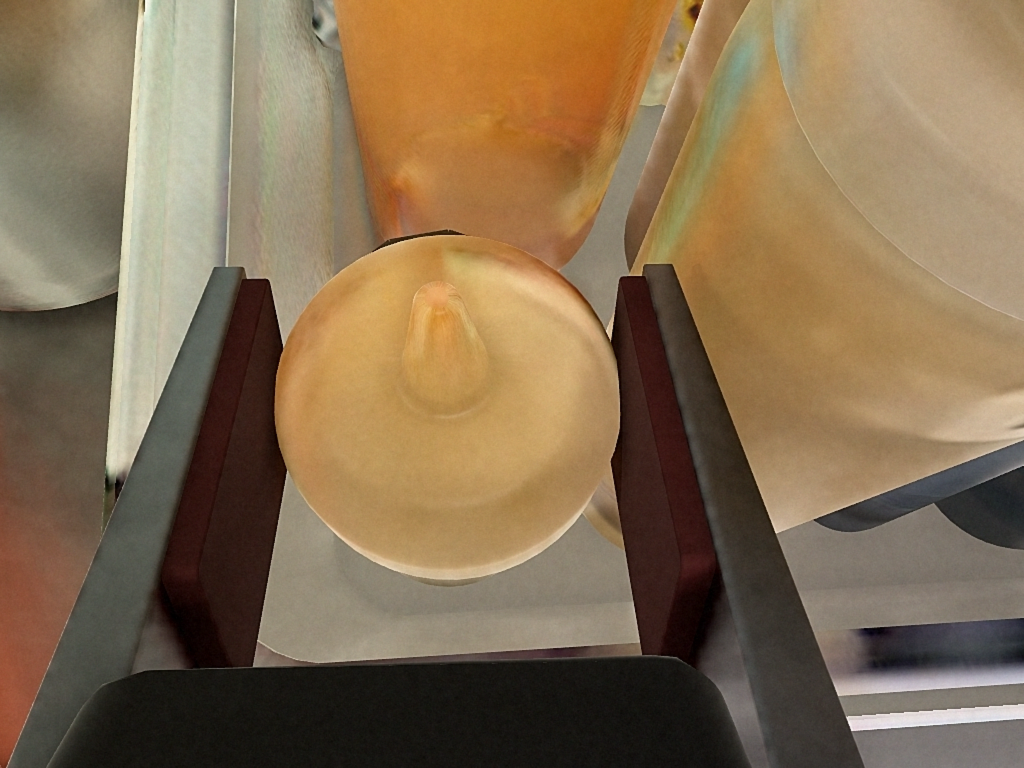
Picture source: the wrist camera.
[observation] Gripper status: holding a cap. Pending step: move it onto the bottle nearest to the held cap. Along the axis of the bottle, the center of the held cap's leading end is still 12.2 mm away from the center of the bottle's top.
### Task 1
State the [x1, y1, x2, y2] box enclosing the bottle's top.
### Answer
[318, 229, 558, 454]

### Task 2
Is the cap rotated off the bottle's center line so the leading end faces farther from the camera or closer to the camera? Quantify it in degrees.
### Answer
1° closer

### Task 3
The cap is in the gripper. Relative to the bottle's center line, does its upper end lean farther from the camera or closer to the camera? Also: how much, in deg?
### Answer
1° farther

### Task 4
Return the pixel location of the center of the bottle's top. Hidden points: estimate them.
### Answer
[439, 337]

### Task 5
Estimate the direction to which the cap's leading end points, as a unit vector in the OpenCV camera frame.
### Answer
[-0.03, 0.31, 0.95]

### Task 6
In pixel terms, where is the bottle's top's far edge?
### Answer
[432, 230]

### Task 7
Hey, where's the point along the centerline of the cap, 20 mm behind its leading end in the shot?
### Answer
[446, 372]

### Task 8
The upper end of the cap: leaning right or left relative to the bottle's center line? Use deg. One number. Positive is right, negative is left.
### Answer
-1

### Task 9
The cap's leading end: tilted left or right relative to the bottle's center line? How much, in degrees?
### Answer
1° right

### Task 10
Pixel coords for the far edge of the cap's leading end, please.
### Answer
[442, 275]

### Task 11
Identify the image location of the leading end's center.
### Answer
[452, 419]

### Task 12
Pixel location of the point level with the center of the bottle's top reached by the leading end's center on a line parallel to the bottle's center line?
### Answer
[453, 441]

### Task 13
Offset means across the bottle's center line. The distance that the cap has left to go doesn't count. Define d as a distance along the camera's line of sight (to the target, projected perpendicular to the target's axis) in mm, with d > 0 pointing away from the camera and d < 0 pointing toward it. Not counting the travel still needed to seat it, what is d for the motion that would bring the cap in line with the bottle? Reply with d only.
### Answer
16.2

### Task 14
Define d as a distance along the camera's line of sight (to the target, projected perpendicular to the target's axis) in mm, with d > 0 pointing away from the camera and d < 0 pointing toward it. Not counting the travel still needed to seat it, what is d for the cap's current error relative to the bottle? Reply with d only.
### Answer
-16.2

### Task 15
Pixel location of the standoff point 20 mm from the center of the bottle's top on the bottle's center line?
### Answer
[435, 285]

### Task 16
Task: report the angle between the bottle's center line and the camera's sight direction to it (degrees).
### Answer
20

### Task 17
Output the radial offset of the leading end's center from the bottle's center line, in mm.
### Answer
16.3
